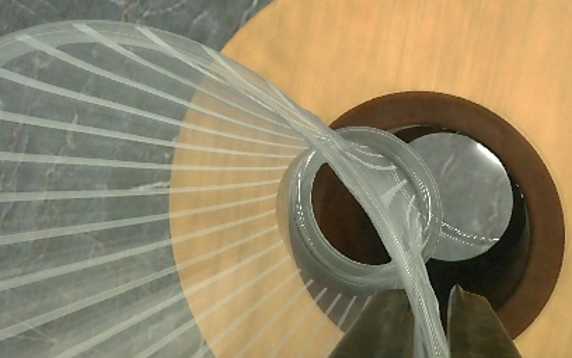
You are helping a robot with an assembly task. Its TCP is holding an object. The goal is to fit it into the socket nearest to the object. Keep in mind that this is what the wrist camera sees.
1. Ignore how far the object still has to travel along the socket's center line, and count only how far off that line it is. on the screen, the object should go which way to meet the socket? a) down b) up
a

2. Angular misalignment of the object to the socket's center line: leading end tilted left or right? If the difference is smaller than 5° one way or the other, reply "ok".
right

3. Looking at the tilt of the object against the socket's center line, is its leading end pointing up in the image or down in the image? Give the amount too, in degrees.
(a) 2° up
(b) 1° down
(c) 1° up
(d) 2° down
a

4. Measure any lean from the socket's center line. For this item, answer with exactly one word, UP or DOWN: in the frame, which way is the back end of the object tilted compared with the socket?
DOWN
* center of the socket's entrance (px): (422, 230)
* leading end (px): (367, 204)
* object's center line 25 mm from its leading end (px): (310, 244)
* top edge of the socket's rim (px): (422, 125)
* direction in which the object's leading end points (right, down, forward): [0.37, -0.18, 0.91]
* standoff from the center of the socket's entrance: 14.1 mm
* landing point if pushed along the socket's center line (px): (384, 187)
